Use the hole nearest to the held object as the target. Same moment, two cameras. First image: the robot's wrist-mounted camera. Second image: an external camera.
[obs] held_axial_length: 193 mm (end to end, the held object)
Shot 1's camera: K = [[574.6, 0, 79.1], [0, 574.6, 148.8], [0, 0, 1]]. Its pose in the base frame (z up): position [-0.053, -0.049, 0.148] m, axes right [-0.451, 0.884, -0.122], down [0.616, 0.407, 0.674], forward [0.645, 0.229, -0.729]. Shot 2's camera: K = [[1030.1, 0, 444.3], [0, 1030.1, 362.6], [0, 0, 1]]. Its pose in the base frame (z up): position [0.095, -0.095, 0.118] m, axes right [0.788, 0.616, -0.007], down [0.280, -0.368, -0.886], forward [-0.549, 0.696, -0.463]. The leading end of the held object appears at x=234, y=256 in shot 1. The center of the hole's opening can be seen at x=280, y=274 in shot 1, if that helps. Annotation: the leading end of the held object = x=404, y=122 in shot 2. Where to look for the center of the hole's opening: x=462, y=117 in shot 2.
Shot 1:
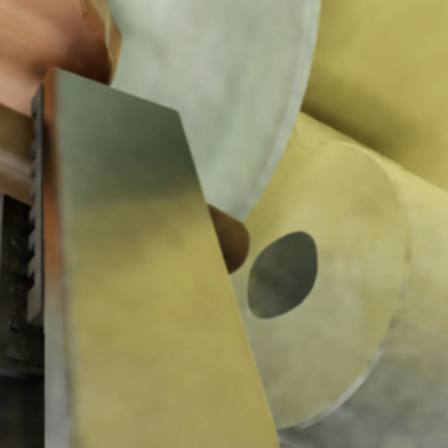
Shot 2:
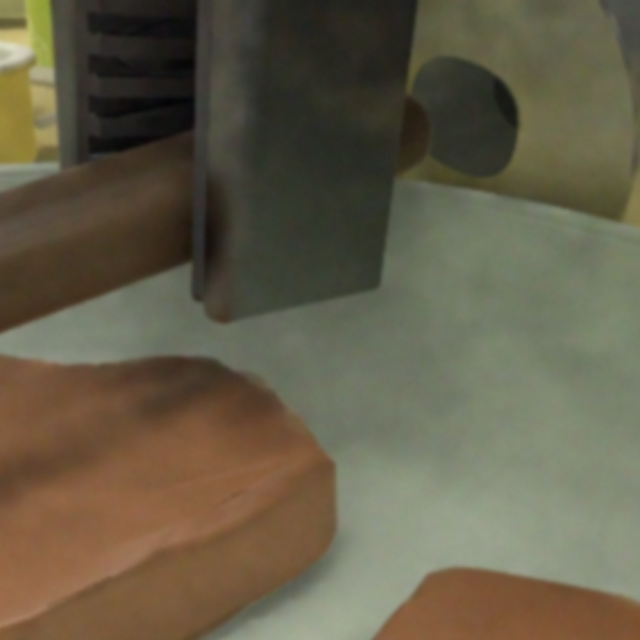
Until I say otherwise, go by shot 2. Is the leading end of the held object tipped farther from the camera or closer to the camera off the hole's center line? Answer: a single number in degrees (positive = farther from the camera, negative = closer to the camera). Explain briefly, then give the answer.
If it were straight, the held object would be seen about 42° from end-on
It's seen about 43° from end-on
Its back end leans 43 - 42 = 1° farther from the camera, so its leading end points closer to the camera
So: -1

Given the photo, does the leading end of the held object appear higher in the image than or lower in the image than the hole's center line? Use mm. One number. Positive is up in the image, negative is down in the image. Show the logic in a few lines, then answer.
Leading end at x=404, y=122, hole at x=462, y=117
Gap along the axis ≈ 10.9 mm
Pushed straight in, it lands at x=455, y=105
Its miss has a component of 13.1 px up in the image
Scale that way ≈ 7.57 px/mm
Offset = 13.1 / 7.57 = 1.7 mm
So: 1.7

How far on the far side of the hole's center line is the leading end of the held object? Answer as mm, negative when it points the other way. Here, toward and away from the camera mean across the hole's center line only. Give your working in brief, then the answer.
Shot 2: leading end at x=404, y=122, hole at x=462, y=117
Shot 1: leading end at x=234, y=256, hole at x=280, y=274
Let g be the gap along the axis, d the offset away from shot 2's camera, and s the offset downward in shot 2
s ≈ -1.7 mm
In shot 2 it looks 7.3 mm out along the axis: 0.63 g + 0.77 d + 0.01 s = 7.3
In shot 1 it looks 7.8 mm out along the axis: 0.82 g - 0.22 d + 0.53 s = 7.8
Solving: g = 10.8 mm, d = 0.7 mm
So: 0.7
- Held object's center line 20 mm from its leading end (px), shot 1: x=135, y=211
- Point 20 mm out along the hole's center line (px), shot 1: x=186, y=233
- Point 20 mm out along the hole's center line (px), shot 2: x=363, y=150
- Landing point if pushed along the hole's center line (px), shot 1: x=285, y=278
